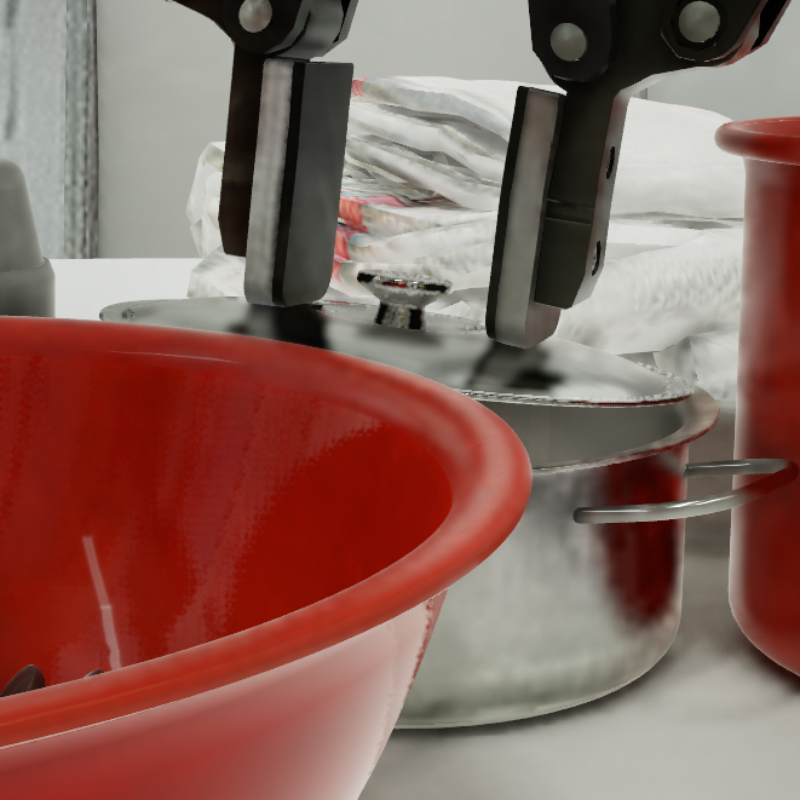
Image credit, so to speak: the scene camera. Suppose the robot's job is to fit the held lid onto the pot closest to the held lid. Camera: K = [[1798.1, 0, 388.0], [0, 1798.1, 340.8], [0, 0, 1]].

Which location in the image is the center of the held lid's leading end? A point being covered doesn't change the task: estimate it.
(396, 350)

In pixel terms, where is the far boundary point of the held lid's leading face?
(394, 321)

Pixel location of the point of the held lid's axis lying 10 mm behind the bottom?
(404, 287)

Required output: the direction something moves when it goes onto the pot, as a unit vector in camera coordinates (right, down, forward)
[0.00, 0.98, 0.18]

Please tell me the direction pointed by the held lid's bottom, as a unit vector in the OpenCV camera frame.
[-0.13, 0.99, 0.11]

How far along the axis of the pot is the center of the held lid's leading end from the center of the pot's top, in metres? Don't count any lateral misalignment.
0.0072 m

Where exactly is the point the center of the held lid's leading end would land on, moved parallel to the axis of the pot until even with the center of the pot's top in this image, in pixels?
(396, 395)

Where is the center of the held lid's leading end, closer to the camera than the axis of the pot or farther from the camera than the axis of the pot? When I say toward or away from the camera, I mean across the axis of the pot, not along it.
Farther

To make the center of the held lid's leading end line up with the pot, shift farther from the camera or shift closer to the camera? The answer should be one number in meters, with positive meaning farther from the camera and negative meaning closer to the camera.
-0.0024

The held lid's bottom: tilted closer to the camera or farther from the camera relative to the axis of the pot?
Closer

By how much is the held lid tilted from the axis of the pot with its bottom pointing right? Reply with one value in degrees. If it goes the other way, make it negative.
-7
